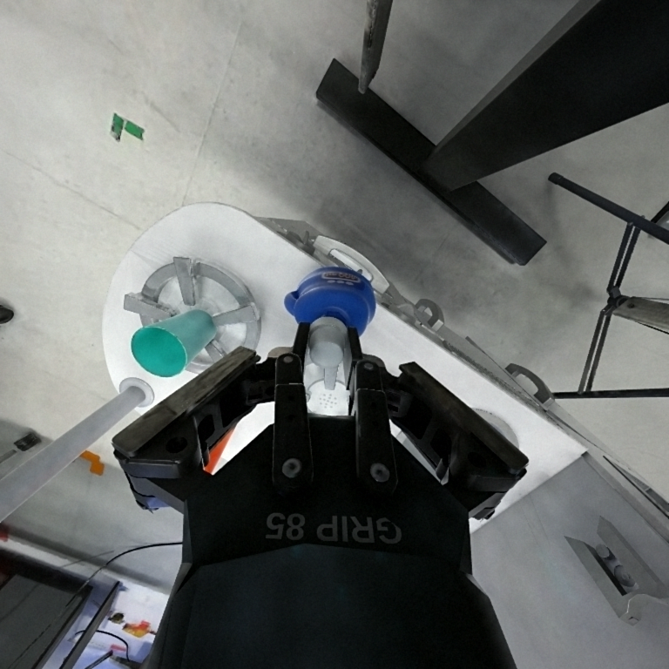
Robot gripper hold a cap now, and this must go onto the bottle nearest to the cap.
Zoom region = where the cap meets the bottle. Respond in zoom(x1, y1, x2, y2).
zoom(270, 300, 370, 400)
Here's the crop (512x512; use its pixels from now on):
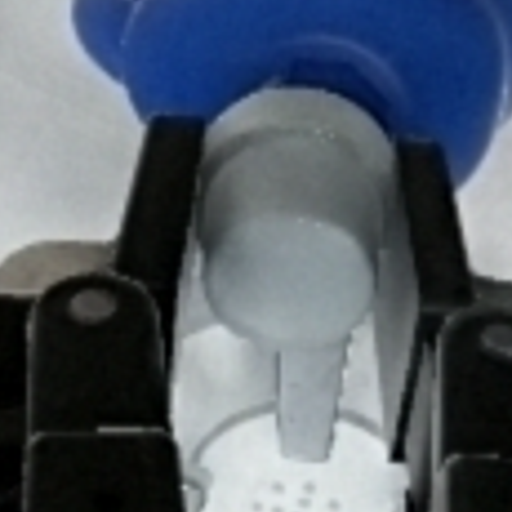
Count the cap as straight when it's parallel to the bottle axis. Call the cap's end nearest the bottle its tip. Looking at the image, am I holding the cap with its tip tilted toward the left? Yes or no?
Yes
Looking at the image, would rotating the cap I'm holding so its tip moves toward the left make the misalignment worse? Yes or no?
Yes
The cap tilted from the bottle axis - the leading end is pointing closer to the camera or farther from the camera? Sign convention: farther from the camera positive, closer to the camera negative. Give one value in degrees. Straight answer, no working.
-9
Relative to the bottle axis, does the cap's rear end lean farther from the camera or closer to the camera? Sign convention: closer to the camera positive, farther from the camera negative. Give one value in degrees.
-9
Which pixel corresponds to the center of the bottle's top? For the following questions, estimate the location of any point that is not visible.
[316, 146]
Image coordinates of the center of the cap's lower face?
[295, 174]
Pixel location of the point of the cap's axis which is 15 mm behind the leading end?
[290, 243]
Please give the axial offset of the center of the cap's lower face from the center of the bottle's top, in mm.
9
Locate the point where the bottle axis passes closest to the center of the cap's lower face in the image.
[311, 172]
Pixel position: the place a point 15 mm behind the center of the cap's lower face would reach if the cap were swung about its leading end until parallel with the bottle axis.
[285, 223]
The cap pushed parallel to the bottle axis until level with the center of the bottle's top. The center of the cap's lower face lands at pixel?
[301, 148]
